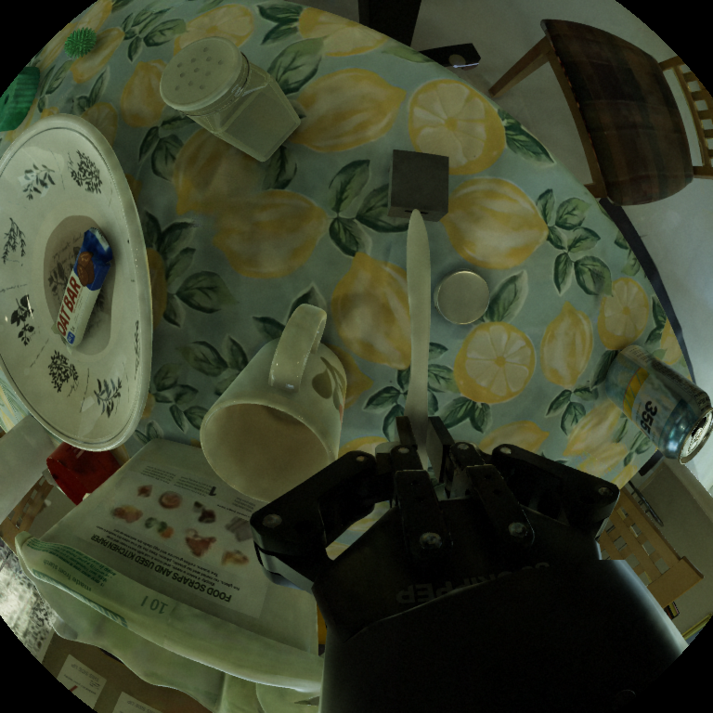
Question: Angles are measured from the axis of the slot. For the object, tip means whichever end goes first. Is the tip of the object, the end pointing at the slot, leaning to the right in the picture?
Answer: No

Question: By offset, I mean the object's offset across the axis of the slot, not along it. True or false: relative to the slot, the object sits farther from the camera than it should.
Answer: False

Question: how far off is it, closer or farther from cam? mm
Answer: closer, 10 mm
